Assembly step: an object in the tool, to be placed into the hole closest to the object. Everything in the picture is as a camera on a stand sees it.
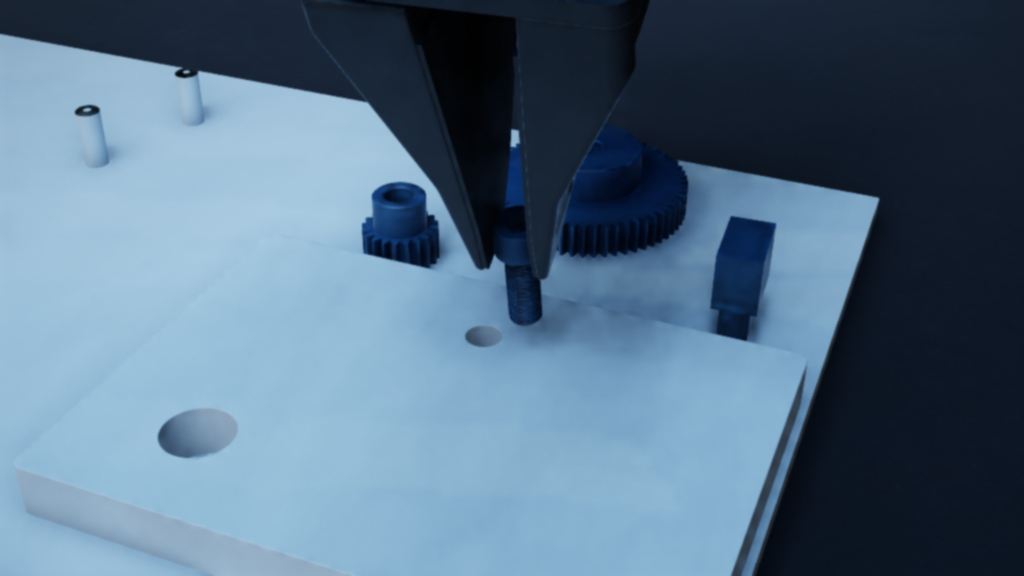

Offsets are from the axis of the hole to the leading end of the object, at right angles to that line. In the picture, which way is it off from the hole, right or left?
right

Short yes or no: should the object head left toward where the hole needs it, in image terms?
Yes

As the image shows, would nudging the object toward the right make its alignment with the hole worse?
Yes

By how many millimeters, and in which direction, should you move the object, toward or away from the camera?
5 mm away from the camera

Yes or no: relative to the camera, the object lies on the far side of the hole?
No

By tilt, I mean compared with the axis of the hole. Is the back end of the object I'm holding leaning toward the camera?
Yes.

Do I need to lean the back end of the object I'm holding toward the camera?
No.

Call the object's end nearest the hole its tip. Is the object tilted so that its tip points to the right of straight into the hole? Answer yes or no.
yes

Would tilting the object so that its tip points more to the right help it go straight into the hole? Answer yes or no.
no

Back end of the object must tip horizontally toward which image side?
Right
